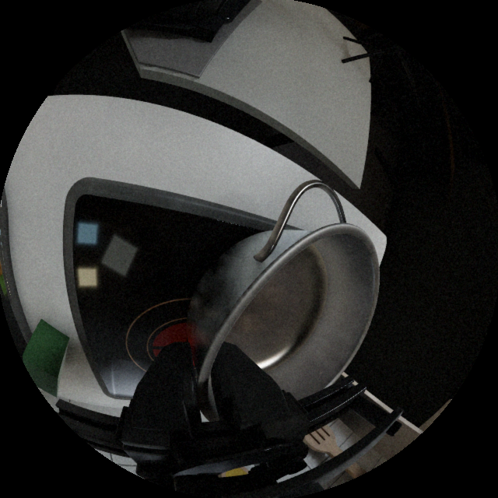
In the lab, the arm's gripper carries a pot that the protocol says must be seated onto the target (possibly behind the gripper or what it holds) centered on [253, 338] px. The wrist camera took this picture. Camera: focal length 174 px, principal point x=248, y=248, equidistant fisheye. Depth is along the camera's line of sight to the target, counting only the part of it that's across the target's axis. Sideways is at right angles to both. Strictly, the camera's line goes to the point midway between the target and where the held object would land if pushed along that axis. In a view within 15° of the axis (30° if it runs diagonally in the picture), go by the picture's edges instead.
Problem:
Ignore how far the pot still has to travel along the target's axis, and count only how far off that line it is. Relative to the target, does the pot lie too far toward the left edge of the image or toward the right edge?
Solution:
It lies too far toward the right edge.
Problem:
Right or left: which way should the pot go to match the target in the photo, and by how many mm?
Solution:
Left, 20.8 mm
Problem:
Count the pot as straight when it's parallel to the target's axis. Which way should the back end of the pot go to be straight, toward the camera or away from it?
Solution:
Away from the camera, by 8°.
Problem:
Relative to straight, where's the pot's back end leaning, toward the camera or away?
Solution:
It's leaning toward the camera.
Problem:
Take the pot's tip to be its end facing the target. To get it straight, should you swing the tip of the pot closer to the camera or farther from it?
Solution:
closer
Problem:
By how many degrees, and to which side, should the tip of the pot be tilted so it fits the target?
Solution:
5° to the right
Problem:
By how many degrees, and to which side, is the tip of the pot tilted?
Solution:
5° to the left
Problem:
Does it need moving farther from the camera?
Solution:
Yes.
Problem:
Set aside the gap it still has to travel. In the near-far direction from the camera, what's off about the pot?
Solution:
It's too near the camera.
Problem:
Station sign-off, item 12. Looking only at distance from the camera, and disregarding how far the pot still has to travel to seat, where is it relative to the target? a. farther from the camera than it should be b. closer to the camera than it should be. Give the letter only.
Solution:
b
